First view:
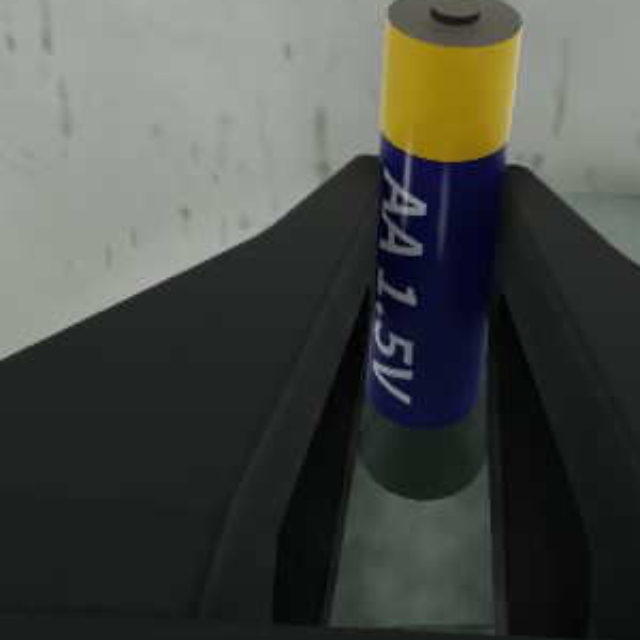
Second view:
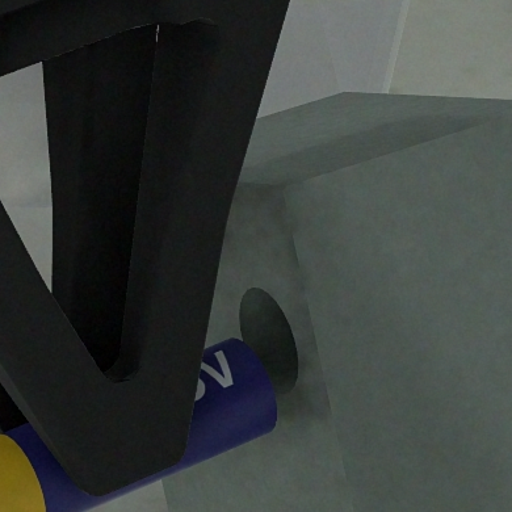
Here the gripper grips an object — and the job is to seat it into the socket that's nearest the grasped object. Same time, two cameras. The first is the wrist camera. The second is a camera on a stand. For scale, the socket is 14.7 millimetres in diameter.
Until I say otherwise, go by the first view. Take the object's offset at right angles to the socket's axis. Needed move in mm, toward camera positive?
4.8 mm
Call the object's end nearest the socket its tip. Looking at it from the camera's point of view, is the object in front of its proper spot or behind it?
behind
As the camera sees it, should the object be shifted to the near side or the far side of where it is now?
the near side
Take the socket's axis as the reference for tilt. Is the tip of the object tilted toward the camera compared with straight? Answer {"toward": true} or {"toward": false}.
{"toward": true}
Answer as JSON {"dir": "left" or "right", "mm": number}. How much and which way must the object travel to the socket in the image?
{"dir": "right", "mm": 0.7}
